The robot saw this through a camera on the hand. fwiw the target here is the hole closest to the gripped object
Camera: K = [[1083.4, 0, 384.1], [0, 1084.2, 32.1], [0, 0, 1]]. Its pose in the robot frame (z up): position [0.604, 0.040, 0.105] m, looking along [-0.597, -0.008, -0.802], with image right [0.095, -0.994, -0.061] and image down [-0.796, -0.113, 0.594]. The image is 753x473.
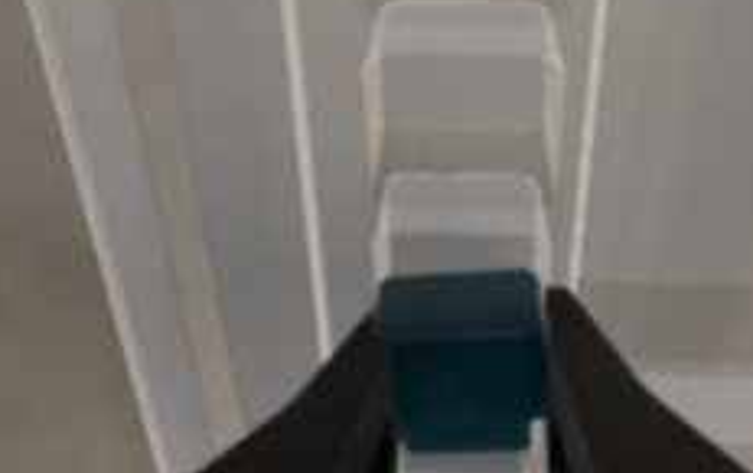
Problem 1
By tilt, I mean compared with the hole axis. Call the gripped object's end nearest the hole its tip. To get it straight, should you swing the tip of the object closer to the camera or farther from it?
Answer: farther
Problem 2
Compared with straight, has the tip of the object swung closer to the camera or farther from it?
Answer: closer
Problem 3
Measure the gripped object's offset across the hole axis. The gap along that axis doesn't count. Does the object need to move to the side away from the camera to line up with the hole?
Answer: No
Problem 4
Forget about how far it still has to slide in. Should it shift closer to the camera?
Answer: Yes
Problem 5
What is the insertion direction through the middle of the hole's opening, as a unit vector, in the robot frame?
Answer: [0.00, 0.00, -1.00]
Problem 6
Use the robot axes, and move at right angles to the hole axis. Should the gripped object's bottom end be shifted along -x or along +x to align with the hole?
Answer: +x
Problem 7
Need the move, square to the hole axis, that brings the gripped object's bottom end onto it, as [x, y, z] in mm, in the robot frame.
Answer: [1.9, 0.8, 0.0]
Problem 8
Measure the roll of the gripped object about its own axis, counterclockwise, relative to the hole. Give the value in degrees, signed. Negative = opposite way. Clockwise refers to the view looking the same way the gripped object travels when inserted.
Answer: 7.0
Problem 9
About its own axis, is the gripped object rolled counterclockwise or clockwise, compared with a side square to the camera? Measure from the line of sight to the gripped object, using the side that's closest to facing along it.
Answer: Counterclockwise
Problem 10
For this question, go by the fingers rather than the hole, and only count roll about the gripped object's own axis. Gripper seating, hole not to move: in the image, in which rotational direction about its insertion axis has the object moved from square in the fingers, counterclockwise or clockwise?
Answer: Counterclockwise
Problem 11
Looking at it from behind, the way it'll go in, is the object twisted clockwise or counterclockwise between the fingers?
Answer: counterclockwise
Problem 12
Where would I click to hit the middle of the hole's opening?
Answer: [461, 297]
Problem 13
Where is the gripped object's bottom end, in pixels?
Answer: [465, 315]
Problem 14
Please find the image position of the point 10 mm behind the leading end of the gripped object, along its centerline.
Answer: [465, 383]
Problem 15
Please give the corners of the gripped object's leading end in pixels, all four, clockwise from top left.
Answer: [375, 268], [538, 259], [548, 357], [399, 364]
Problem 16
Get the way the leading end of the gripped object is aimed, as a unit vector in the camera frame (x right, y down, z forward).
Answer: [0.06, -0.63, 0.78]
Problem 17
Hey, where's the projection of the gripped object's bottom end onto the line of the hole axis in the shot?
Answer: [461, 304]
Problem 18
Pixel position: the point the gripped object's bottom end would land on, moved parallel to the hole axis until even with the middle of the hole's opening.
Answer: [465, 307]
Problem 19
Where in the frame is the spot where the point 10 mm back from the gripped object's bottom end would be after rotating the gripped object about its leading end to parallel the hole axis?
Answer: [465, 381]
